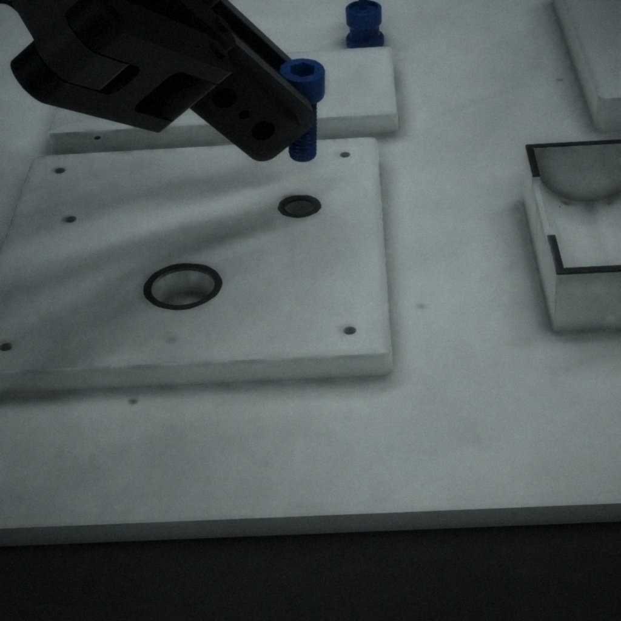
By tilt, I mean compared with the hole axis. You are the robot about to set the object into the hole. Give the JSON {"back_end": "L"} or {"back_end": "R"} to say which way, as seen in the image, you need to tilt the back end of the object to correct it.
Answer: {"back_end": "L"}
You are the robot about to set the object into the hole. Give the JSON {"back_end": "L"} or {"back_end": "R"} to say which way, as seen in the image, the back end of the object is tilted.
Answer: {"back_end": "R"}
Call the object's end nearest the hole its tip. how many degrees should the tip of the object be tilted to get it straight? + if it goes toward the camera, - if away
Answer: +4.7°
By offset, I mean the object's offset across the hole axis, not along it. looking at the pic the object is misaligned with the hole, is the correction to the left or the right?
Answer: to the left
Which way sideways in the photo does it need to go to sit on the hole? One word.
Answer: left
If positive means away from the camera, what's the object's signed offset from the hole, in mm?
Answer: +3.8 mm
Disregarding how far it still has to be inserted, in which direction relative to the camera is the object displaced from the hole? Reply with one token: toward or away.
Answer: away
